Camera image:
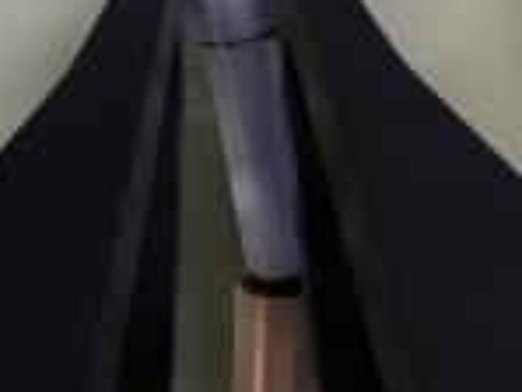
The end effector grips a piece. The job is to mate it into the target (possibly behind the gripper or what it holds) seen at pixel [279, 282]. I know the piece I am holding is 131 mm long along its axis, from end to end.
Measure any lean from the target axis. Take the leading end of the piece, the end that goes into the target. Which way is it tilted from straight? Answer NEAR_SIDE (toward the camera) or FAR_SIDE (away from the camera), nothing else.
FAR_SIDE
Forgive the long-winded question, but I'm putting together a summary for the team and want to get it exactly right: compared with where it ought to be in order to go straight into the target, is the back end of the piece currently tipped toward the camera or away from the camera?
Toward
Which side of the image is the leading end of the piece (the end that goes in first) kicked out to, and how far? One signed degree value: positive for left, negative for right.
-10°
